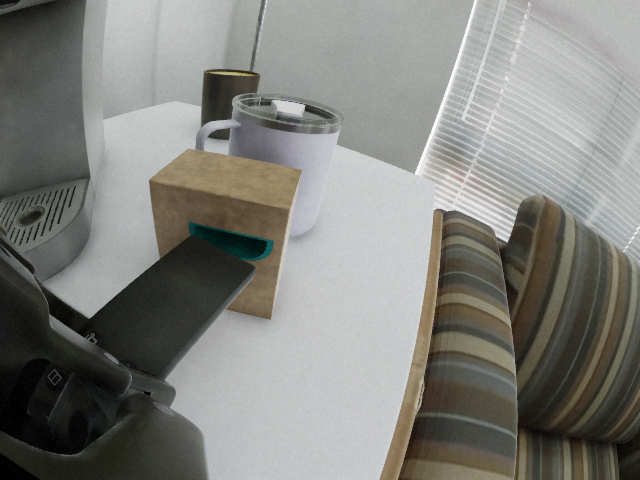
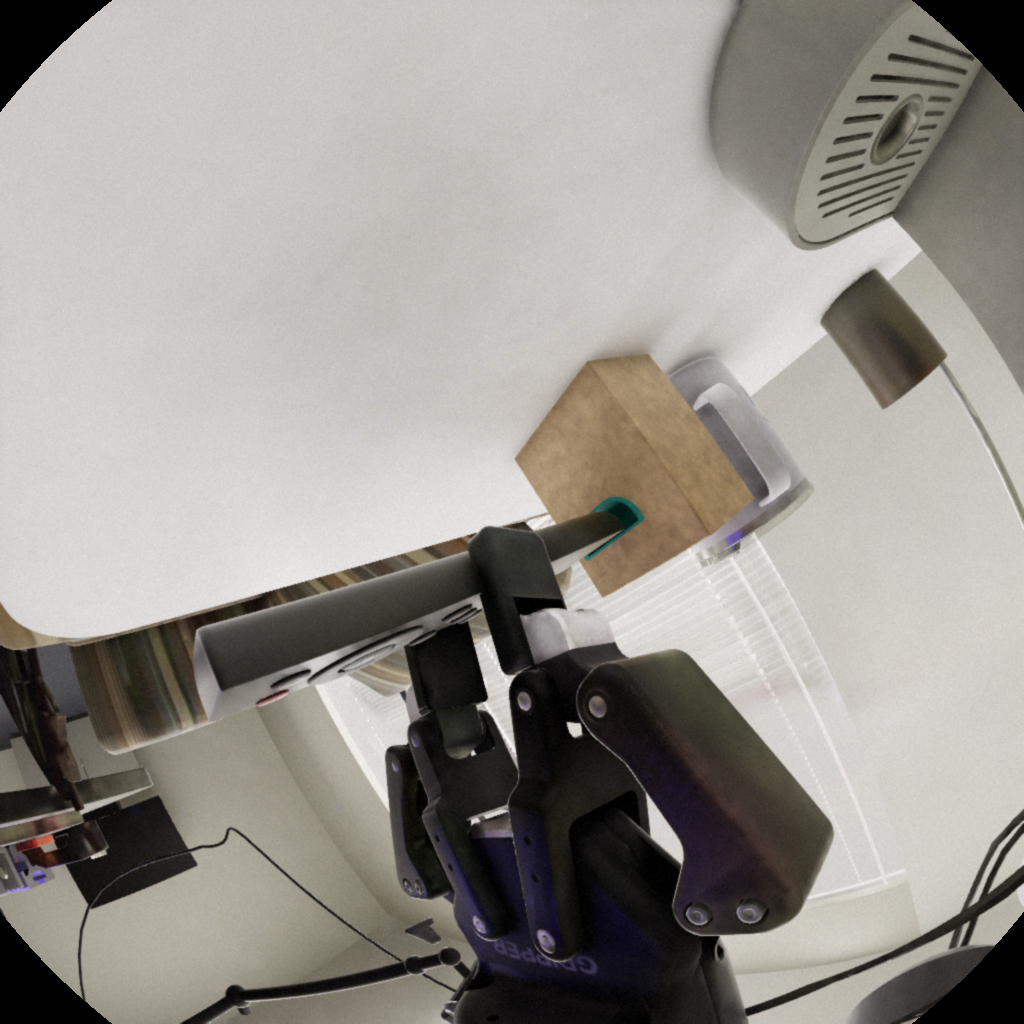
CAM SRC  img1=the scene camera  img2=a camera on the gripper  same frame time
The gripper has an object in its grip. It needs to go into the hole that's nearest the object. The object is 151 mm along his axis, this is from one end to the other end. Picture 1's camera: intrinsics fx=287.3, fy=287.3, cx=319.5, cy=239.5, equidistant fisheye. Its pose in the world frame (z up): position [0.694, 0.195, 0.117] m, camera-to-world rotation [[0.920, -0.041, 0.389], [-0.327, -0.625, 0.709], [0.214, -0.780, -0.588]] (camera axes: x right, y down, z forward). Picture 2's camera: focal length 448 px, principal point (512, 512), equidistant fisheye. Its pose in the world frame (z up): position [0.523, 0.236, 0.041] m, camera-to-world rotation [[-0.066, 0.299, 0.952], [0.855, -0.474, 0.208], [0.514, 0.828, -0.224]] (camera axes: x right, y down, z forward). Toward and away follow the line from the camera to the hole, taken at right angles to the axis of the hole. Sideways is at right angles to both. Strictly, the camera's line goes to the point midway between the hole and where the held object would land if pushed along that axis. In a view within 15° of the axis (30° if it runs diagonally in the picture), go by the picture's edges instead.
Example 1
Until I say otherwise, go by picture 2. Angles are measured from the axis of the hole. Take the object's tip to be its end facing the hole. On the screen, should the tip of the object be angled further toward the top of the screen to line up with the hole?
Yes
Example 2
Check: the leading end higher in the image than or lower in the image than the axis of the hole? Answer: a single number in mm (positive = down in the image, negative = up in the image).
+0.6
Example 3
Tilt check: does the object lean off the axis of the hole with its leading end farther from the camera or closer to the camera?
Farther
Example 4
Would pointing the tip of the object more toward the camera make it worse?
No
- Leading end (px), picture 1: (222, 259)
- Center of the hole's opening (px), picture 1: (229, 244)
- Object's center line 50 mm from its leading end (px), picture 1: (148, 332)
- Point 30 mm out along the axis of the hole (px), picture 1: (208, 286)
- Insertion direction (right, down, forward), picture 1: [0.06, -0.59, 0.80]
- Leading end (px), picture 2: (584, 537)
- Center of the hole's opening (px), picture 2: (603, 525)
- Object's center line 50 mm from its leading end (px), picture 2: (512, 566)
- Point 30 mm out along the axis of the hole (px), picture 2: (555, 551)
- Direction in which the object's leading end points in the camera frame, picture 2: [0.60, -0.14, 0.79]
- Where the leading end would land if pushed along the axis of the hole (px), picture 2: (603, 527)
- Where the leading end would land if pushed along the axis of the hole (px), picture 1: (230, 243)
